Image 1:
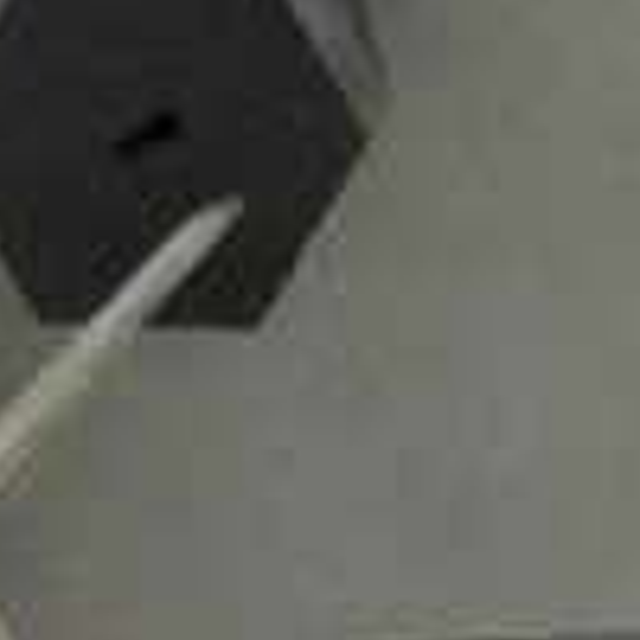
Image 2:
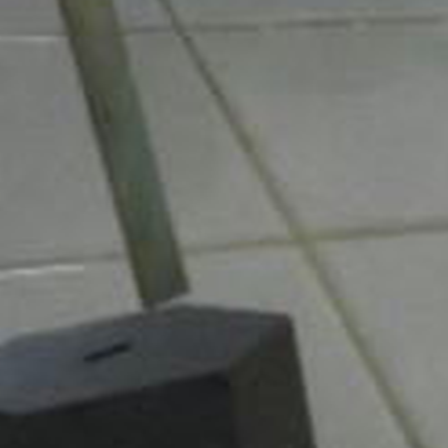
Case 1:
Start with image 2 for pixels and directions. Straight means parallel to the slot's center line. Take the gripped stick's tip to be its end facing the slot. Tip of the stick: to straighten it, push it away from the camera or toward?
Toward
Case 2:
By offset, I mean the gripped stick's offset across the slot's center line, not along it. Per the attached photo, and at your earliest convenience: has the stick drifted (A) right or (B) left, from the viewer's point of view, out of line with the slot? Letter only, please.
A
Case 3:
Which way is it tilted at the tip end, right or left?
right
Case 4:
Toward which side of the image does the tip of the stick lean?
Right
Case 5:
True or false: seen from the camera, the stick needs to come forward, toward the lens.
False
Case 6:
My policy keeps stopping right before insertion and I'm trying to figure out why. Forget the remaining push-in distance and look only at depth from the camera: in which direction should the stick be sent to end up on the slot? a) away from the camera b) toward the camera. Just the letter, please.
a
